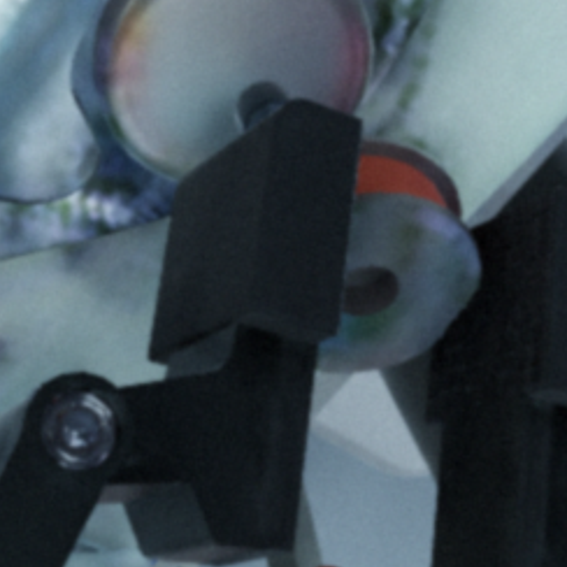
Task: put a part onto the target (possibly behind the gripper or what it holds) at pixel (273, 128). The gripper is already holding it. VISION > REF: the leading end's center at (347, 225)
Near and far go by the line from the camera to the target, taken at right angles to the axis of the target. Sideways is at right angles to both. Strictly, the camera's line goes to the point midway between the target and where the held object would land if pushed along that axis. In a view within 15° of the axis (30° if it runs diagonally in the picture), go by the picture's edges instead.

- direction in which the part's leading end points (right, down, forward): [-0.22, -0.63, 0.75]
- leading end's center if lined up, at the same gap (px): (286, 152)

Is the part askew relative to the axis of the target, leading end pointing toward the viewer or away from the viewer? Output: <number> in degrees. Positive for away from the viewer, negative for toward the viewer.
-8
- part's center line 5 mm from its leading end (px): (356, 261)
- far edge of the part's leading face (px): (389, 295)
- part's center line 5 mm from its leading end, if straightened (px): (362, 251)

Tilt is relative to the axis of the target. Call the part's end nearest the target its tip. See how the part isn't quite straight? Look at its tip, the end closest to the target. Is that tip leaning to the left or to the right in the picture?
Right

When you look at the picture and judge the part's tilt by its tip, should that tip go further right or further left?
The tip should go further left.
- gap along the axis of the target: 5.2 mm

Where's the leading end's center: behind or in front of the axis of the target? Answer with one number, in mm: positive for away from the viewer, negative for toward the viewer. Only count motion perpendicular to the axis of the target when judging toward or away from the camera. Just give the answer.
9.9

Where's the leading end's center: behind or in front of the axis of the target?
behind
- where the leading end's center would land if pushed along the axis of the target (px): (332, 199)
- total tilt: 13°
